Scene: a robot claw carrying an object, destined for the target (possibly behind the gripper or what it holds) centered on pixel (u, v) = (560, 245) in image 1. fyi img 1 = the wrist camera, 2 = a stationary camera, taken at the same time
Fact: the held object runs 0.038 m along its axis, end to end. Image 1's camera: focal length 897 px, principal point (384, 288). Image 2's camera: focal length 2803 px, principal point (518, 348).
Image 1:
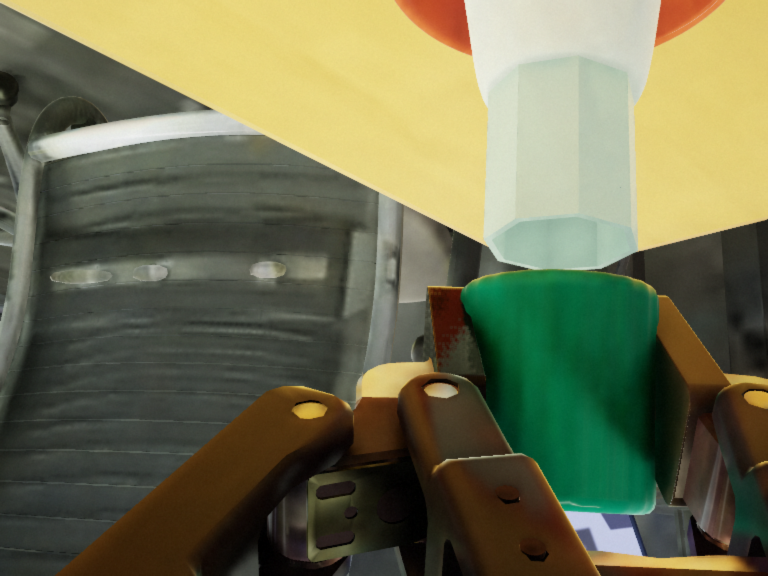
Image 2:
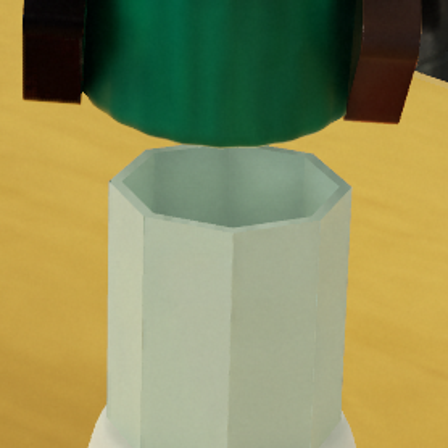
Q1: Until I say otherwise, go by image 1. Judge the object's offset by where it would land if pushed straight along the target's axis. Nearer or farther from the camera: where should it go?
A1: farther

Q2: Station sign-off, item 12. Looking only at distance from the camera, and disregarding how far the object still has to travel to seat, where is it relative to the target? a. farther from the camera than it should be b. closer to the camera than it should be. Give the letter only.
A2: b

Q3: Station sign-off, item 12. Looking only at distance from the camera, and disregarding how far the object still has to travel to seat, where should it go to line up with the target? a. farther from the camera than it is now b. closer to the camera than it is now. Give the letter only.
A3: a

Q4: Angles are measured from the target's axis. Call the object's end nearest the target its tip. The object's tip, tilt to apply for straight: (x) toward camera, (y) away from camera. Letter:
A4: y

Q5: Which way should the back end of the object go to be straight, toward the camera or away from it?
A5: Toward the camera, by 7°.

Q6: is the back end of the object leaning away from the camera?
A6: yes
